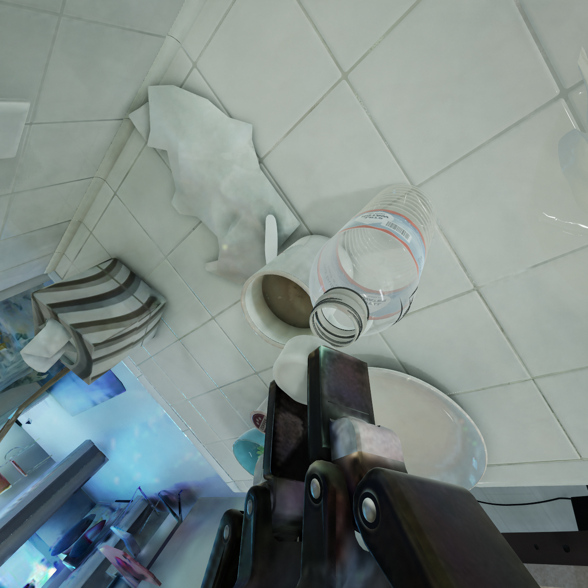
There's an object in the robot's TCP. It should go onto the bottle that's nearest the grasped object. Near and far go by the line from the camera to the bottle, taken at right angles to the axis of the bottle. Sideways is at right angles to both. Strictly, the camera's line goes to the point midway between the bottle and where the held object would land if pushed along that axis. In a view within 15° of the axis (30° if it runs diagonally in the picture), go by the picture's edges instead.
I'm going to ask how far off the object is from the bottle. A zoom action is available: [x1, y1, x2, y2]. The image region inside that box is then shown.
[260, 260, 390, 390]
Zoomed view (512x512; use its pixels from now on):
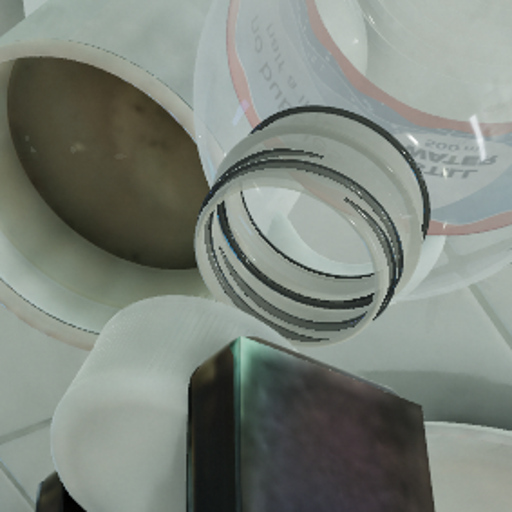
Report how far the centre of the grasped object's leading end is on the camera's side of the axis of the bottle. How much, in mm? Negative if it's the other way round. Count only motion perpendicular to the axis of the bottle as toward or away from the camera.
1.9
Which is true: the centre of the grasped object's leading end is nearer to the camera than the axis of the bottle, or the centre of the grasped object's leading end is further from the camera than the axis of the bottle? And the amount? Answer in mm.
1.9 mm nearer
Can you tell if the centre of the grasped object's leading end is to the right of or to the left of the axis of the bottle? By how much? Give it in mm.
0.4 mm right
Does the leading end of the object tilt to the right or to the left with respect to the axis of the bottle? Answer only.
Left
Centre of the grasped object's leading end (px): (210, 395)
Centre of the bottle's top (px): (285, 267)
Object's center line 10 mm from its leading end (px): (174, 463)
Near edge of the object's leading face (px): (258, 317)
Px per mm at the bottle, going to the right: 8.5
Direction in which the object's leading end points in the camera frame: [0.39, -0.51, 0.77]
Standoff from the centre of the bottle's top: 26.1 mm
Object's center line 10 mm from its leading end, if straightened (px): (170, 458)
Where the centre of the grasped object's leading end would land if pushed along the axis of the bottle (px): (294, 259)
